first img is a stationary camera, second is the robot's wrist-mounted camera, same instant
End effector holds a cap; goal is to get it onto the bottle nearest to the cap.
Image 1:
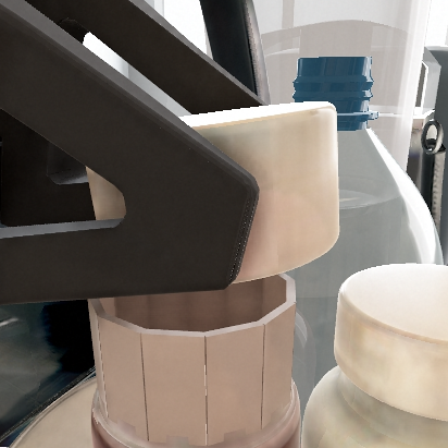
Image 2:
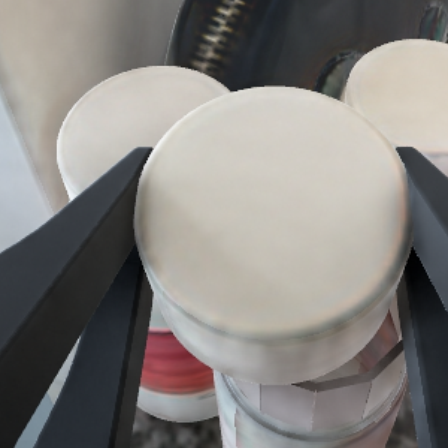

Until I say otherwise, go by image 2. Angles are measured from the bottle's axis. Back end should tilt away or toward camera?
away
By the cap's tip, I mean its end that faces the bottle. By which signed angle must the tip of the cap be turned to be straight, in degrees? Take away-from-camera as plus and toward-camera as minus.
-6°
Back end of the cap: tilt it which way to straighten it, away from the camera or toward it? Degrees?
Away from the camera, 6°
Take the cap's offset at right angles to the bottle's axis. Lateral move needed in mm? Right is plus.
7.4 mm
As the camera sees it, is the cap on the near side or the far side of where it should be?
the far side
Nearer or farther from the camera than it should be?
farther
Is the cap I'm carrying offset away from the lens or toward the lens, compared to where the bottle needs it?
It's offset away from the lens.
